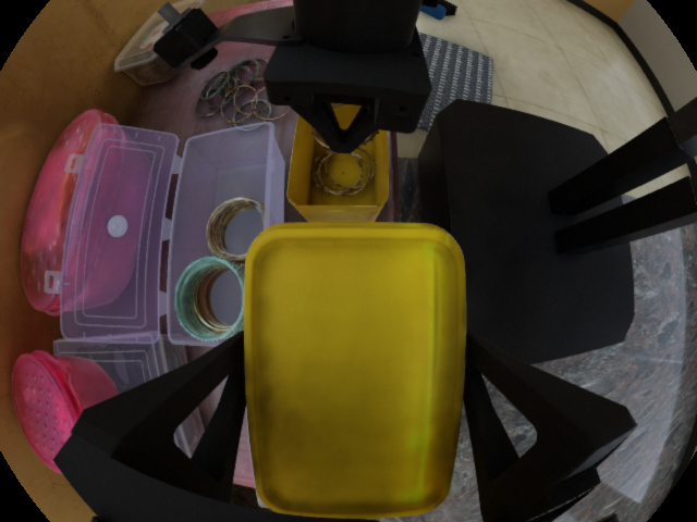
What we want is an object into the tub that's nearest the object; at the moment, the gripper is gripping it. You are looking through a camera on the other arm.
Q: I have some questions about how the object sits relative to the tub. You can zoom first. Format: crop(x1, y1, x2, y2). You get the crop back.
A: crop(230, 30, 440, 240)
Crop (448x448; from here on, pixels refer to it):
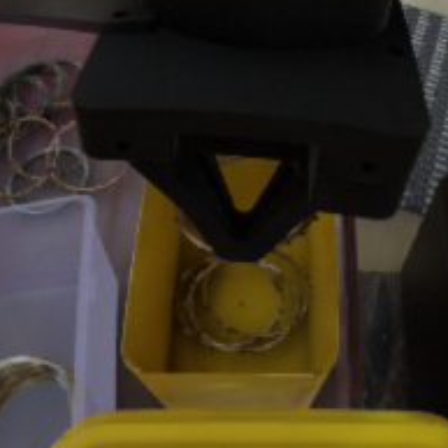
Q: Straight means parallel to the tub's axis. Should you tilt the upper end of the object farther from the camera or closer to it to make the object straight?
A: closer
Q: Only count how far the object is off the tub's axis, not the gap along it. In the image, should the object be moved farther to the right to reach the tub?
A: No
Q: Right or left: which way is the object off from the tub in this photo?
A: It's off to the right.
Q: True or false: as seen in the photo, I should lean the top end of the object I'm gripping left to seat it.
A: False
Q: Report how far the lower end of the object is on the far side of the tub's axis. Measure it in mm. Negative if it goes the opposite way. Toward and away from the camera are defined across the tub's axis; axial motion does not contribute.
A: 2
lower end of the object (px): (248, 201)
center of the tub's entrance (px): (235, 235)
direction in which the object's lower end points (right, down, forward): [0.14, 0.27, 0.95]
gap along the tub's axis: 21 mm
